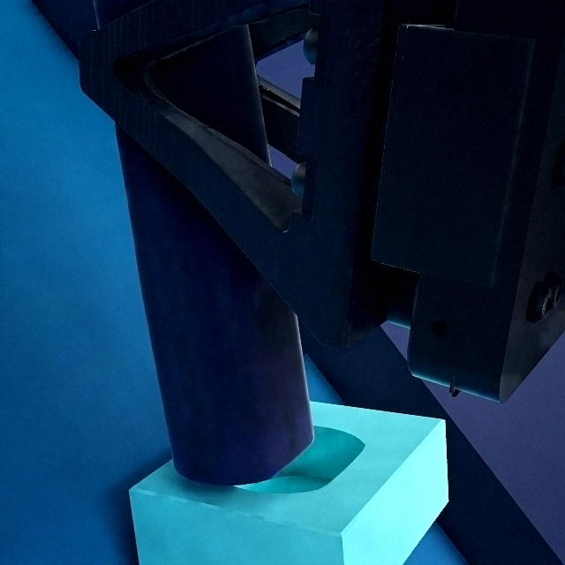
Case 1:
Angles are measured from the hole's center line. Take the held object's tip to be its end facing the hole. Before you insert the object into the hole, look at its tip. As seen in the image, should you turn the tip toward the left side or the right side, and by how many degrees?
The left side, 3 degrees
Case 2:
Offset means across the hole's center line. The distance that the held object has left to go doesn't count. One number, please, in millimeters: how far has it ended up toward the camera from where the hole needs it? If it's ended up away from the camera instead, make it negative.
+7.1 mm
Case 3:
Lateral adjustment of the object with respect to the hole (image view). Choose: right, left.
Right
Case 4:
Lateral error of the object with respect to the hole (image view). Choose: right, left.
Left
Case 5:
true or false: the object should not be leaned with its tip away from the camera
false
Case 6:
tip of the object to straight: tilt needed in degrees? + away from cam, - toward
+2°
